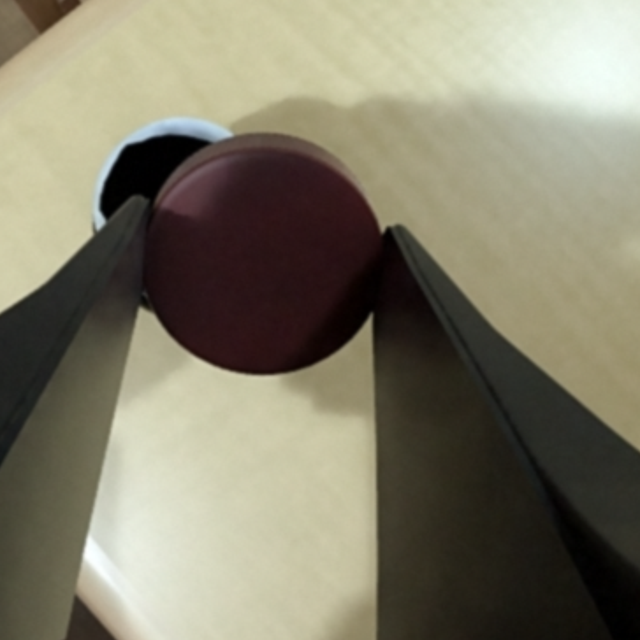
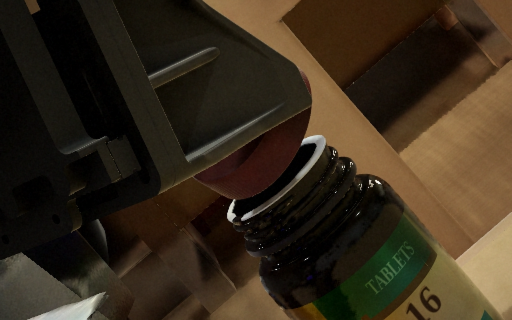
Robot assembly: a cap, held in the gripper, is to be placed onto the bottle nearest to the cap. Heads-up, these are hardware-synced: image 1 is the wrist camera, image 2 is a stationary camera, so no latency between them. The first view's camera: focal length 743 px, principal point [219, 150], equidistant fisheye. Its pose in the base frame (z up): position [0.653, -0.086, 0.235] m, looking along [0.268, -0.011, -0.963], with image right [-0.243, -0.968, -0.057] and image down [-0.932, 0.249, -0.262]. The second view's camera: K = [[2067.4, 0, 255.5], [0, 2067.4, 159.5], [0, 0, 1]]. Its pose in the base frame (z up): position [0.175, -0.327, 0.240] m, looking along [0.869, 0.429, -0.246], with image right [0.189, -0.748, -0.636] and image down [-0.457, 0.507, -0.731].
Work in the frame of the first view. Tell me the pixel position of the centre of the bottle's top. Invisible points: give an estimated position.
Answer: [179, 201]
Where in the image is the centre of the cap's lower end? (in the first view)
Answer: [262, 246]
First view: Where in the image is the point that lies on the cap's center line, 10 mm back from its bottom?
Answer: [263, 266]
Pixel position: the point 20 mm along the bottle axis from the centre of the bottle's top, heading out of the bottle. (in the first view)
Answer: [167, 179]
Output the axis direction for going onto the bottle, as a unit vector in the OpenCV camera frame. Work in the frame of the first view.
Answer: [0.06, 0.26, 0.96]
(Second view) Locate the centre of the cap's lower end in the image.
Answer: [260, 131]
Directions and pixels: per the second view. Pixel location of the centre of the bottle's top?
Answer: [275, 177]
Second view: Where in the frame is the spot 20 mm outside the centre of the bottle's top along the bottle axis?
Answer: [230, 125]
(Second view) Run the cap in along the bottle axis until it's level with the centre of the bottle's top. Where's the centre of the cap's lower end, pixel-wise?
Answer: [301, 178]
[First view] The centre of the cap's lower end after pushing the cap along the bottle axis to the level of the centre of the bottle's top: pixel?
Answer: [262, 258]
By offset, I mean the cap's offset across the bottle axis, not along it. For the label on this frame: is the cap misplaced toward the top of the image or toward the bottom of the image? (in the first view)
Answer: Bottom
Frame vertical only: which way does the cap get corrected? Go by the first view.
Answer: Toward the top
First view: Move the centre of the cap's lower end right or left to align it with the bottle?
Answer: left
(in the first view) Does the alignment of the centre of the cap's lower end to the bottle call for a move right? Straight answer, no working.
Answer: no
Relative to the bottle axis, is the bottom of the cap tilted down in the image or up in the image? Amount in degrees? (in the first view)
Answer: up, 27 degrees
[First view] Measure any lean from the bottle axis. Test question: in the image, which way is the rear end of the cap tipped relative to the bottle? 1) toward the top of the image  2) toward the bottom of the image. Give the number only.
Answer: 2
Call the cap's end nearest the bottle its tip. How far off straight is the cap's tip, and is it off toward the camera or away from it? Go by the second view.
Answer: 22°, away from the camera
